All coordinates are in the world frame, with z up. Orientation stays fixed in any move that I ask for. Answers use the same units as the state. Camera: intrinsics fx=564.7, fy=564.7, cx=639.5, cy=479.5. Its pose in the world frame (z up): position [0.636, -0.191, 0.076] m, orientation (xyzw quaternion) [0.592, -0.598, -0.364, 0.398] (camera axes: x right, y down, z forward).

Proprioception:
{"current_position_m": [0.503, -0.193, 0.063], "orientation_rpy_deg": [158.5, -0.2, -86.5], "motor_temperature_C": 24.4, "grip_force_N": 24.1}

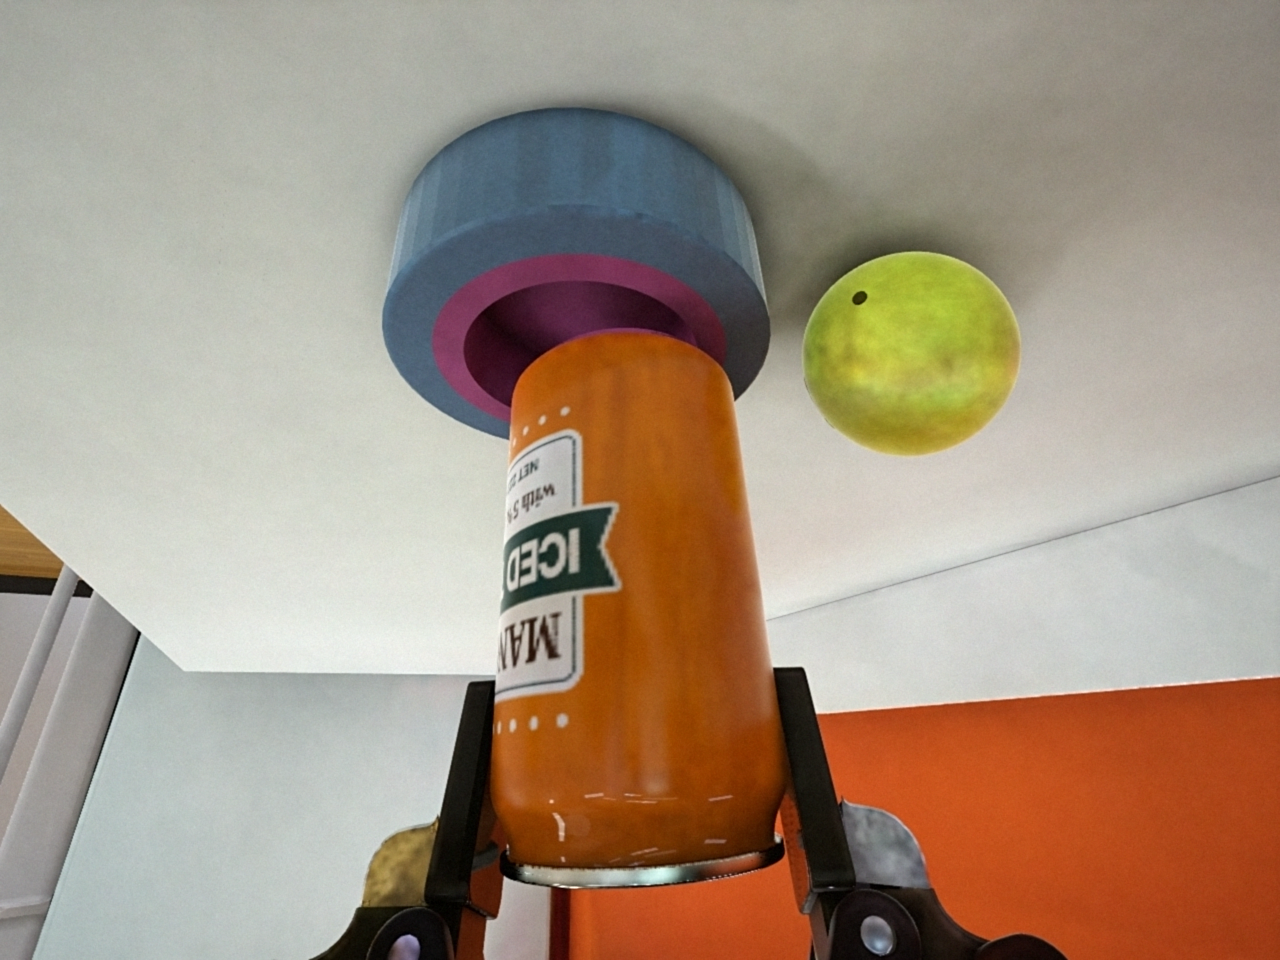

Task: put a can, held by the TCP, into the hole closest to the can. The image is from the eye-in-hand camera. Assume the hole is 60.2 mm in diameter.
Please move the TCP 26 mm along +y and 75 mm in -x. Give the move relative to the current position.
[-0.075, 0.026, 0.000]
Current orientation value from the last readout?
[158.5, -0.2, -86.5]
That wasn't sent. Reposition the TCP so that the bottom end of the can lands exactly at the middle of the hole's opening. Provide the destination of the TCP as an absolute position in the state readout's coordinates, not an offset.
[0.507, -0.183, 0.058]
